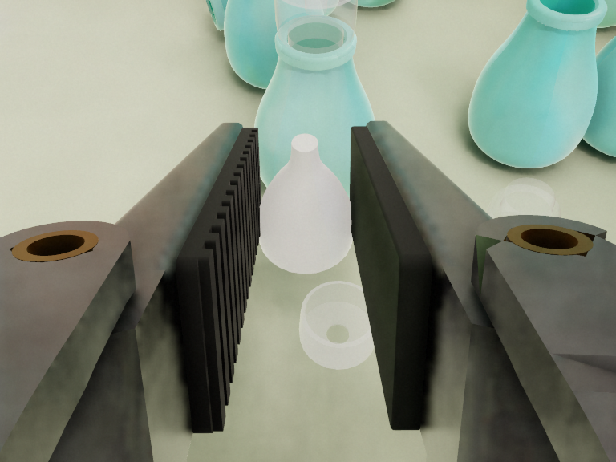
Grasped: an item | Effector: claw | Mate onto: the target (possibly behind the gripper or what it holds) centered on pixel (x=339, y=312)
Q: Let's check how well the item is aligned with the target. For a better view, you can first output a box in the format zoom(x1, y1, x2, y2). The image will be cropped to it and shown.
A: zoom(140, 110, 440, 410)
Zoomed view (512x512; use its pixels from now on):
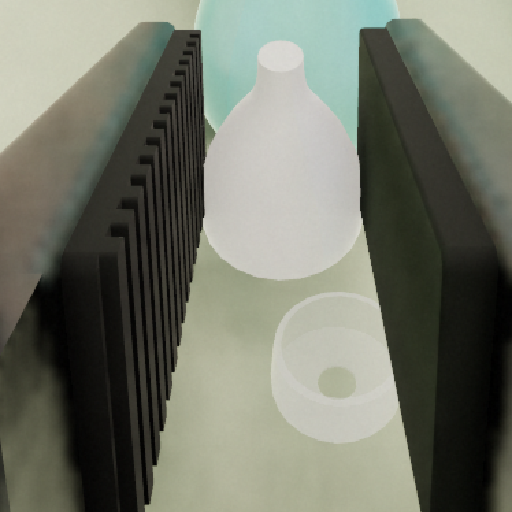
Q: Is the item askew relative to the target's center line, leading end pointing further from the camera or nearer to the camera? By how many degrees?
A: further, 1°
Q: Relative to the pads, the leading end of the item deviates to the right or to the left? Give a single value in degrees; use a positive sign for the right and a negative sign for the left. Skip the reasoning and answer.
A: 0
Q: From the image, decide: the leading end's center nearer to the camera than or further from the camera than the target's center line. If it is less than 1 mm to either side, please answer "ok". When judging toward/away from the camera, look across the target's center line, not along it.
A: ok
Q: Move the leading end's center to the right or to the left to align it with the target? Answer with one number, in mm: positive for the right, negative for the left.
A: 8.2
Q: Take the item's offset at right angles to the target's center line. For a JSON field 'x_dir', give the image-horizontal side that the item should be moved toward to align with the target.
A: right
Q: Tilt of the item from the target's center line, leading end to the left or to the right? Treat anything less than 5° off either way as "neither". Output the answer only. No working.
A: neither
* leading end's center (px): (282, 214)
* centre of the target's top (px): (339, 345)
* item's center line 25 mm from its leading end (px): (281, 63)
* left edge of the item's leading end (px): (201, 211)
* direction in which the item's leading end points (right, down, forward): [0.00, 0.62, 0.78]
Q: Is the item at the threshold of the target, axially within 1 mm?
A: no
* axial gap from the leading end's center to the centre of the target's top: 29.0 mm
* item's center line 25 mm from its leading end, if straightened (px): (281, 60)
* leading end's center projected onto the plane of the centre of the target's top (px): (283, 339)
